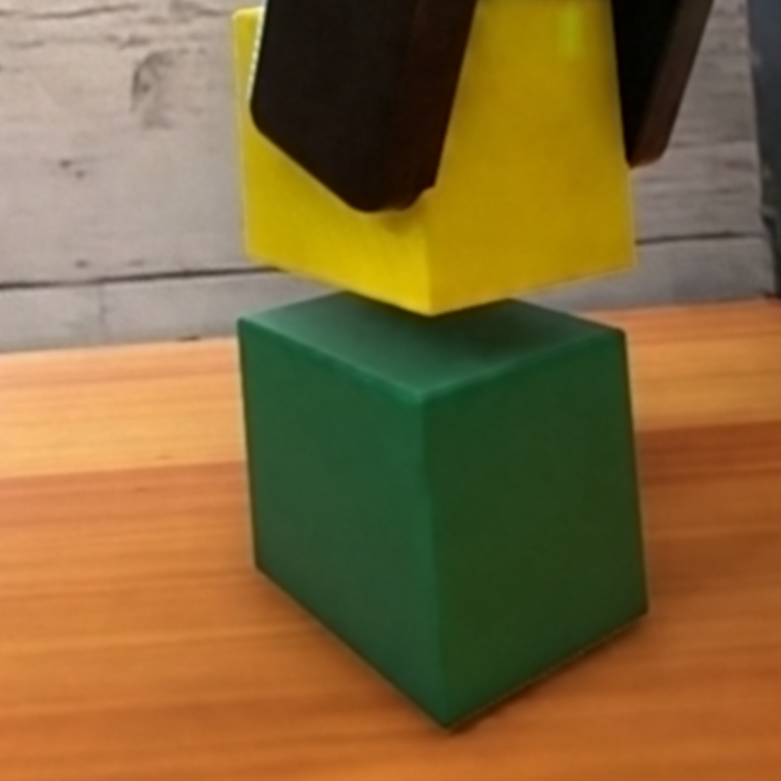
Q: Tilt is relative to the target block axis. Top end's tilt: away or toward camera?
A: away
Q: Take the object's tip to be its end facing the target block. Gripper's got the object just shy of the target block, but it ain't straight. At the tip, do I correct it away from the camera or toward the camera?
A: Away
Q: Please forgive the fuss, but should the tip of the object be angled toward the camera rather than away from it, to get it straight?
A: No
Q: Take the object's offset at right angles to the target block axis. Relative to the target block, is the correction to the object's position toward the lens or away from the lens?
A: Toward the lens
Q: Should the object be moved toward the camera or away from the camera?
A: toward the camera
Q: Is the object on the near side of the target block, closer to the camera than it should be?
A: No
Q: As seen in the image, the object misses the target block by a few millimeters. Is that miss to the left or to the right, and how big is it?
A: To the right, 1.6 mm
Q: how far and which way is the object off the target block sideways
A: 1.6 mm right
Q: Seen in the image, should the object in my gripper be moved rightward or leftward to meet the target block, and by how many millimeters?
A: Leftward, 1.6 mm
